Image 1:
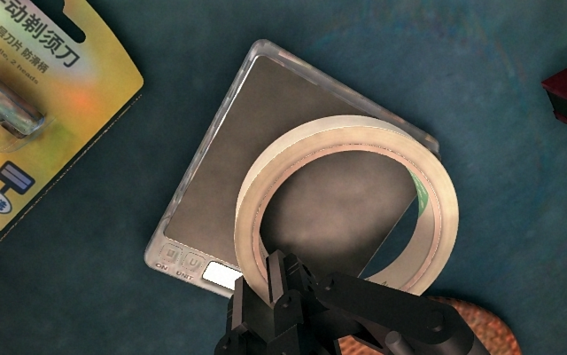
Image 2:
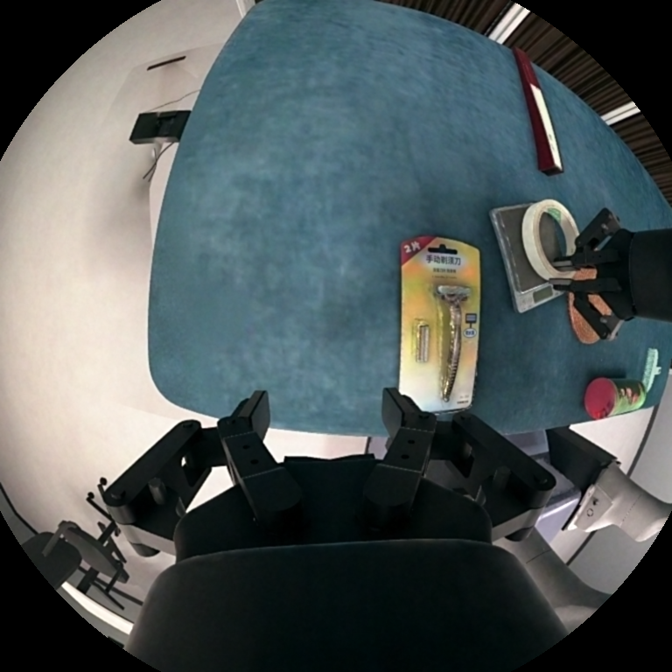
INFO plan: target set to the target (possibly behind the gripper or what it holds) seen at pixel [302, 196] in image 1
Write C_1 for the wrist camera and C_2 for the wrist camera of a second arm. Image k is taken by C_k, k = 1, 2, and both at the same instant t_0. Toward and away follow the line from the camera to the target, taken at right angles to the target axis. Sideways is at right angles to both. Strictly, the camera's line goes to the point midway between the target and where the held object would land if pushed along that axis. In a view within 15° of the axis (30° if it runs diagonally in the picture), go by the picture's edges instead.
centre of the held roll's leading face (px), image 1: [339, 216]
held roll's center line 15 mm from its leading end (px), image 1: [345, 230]
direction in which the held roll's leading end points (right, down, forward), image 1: [-0.07, -0.36, 0.93]
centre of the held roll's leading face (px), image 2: [548, 241]
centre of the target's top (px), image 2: [537, 244]
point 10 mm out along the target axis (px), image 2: [543, 243]
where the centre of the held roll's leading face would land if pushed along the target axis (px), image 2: [545, 241]
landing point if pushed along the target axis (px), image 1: [336, 211]
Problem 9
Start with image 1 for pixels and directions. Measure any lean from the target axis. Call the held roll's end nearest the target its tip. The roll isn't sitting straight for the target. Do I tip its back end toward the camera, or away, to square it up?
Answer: Away
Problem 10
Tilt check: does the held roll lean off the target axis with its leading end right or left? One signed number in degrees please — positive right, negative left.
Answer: 1
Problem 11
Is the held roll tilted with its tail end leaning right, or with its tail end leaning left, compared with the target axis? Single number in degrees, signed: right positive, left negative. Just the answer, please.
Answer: -1
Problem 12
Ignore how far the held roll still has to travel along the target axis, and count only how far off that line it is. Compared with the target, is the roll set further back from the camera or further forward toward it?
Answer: Further back
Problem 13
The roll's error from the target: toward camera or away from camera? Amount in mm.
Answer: Away from camera, 14.4 mm.
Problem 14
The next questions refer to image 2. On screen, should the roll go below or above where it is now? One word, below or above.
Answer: below
